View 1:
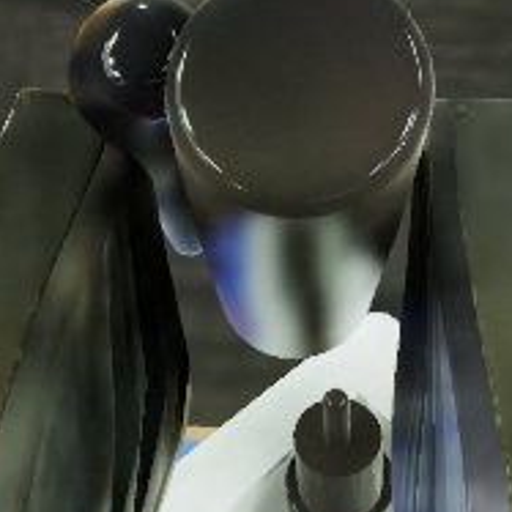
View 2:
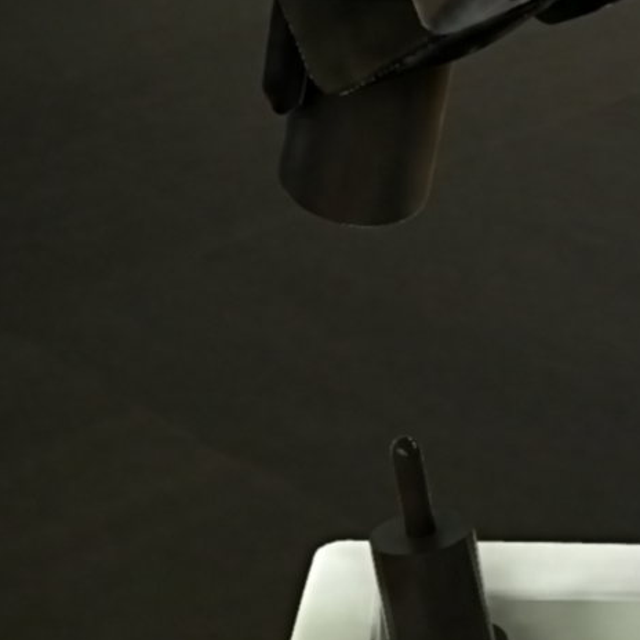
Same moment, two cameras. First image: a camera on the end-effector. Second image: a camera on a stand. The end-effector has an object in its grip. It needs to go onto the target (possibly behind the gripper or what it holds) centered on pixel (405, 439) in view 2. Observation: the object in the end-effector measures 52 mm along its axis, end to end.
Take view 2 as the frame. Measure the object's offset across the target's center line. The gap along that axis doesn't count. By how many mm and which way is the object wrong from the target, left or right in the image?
4.0 mm left

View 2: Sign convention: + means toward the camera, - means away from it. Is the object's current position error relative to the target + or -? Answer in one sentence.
The error is +.

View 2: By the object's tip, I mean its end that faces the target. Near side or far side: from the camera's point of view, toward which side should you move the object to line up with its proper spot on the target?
Far side

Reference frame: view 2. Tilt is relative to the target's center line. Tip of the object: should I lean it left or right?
Right.

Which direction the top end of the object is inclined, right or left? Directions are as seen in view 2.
It is inclined to the right.

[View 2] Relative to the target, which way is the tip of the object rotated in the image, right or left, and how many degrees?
Left, 9.3 degrees

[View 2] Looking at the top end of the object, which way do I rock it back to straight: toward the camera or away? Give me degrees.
Away from the camera, 9.5°

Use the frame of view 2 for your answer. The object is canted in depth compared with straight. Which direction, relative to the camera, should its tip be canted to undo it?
Toward the camera

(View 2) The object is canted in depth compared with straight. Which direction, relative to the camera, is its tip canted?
Away from the camera
